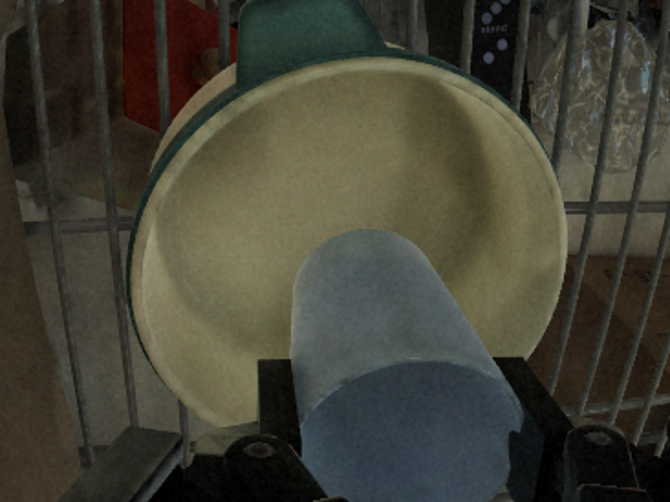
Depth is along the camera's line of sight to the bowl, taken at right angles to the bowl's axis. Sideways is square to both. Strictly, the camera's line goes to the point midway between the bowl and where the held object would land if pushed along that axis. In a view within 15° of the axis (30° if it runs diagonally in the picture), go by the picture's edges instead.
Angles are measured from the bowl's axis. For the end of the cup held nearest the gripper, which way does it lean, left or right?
left
